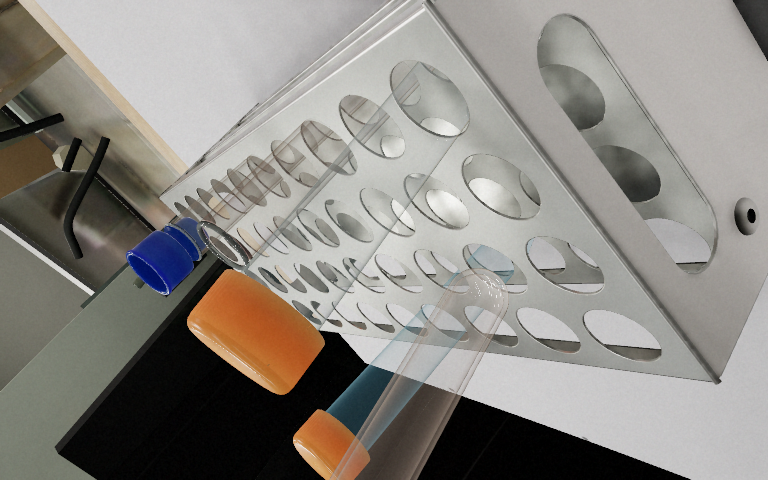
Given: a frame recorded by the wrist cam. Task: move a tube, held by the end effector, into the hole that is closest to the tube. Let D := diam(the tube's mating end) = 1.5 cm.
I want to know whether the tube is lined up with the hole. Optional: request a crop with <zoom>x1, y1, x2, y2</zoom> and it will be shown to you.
<zoom>340, 190, 600, 450</zoom>
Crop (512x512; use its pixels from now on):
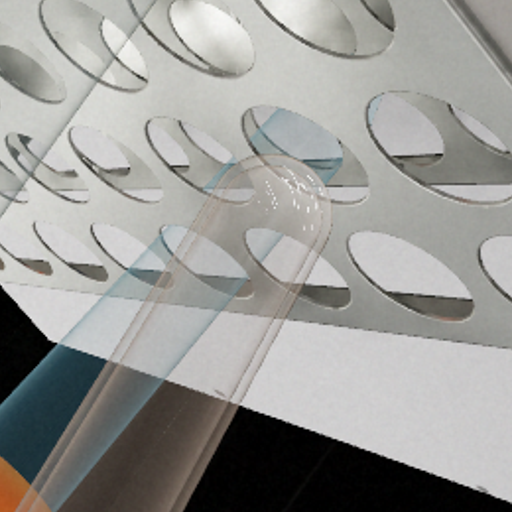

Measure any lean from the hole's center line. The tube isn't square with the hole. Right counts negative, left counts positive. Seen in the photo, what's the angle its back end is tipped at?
-3.2°

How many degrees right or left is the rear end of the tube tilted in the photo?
3.2° right.

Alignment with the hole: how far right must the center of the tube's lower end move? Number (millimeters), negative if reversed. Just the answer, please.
-0.1

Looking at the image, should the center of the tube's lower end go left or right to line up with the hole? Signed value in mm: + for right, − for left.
-0.1

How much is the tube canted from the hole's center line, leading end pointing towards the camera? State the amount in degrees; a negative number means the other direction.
-7.7
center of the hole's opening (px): (304, 156)
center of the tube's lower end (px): (295, 170)
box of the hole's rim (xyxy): [242, 106, 369, 203]
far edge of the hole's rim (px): (286, 182)
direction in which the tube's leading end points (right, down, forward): [0.50, -0.69, 0.52]
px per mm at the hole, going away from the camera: 3.6
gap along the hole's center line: 2.7 mm
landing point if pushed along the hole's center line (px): (306, 154)
